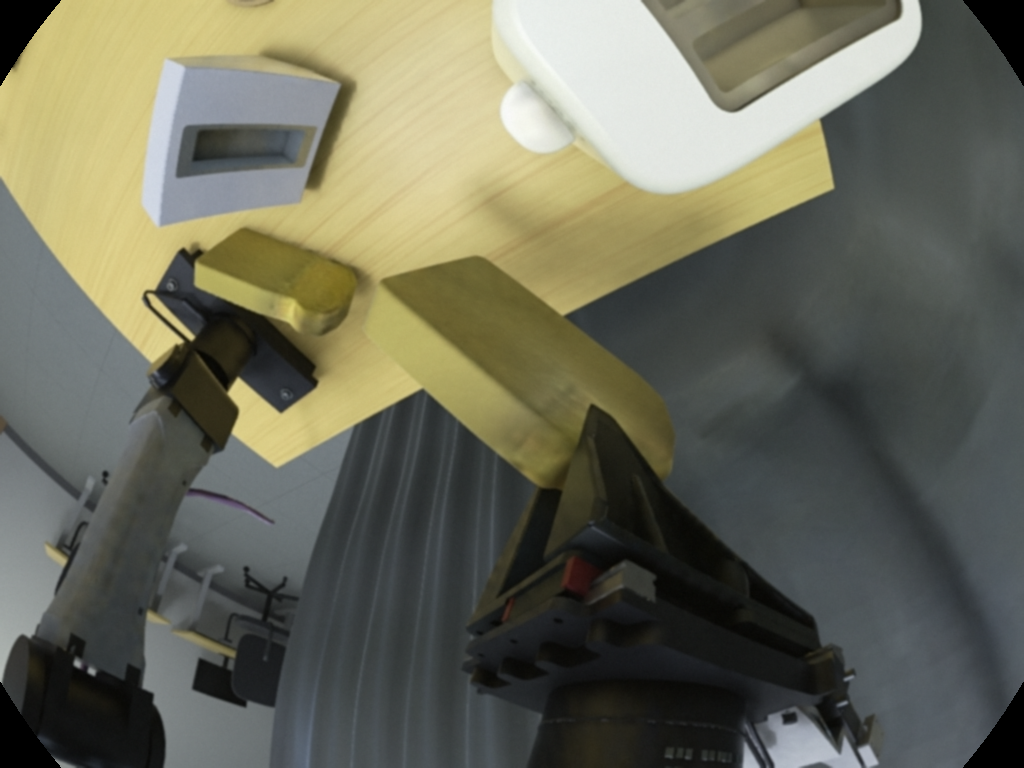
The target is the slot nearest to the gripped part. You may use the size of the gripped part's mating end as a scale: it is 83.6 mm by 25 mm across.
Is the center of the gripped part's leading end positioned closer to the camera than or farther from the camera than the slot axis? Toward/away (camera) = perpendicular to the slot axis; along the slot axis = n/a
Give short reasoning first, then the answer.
Leading end at (425, 284), slot at (250, 147)
Gap along the axis ≈ 165.8 mm
Pushed straight in, it lands at (254, 158)
Its miss has a component of 9.4 px farther from the camera
Scale that way ≈ 1.1 px/mm
Offset = 9.4 / 1.1 = 8.5 mm
Answer: Farther

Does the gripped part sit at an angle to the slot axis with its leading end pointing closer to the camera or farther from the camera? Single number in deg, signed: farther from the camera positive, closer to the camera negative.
+1

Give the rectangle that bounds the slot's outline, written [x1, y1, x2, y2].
[190, 129, 306, 171]

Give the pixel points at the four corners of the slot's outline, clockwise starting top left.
(197, 129), (306, 129), (295, 164), (190, 171)

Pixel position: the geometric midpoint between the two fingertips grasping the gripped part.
(599, 439)

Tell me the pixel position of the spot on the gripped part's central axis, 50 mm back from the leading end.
(505, 347)

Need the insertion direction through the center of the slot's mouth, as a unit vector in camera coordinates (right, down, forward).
[-0.78, -0.62, 0.10]

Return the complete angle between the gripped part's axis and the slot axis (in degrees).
1°
